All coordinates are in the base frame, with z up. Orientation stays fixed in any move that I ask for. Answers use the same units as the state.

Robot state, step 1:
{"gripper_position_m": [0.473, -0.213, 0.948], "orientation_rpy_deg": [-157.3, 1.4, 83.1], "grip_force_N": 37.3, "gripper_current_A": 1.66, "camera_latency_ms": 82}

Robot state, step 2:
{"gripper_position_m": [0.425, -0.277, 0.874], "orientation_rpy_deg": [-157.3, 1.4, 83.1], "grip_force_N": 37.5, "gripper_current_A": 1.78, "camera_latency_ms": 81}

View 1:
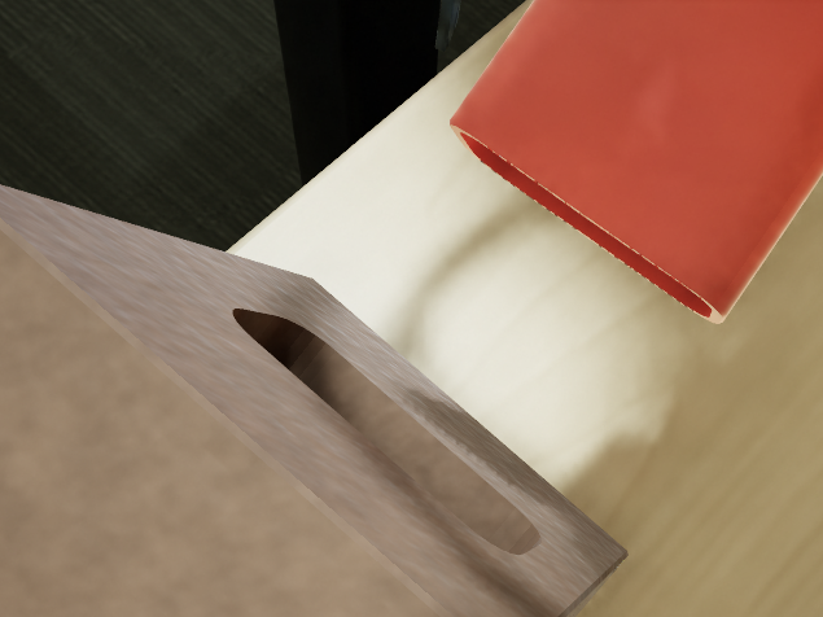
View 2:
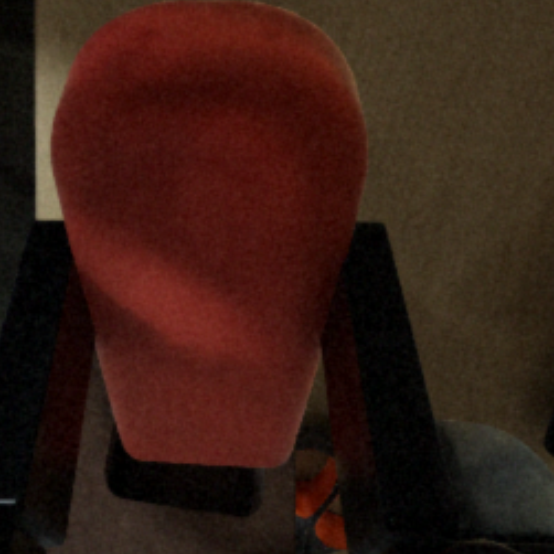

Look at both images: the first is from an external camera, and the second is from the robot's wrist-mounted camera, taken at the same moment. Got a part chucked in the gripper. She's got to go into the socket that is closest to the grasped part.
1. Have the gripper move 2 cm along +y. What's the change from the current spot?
[0.000, 0.020, 0.000]
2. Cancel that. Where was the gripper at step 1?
[0.473, -0.213, 0.948]
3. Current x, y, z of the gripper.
[0.425, -0.277, 0.874]
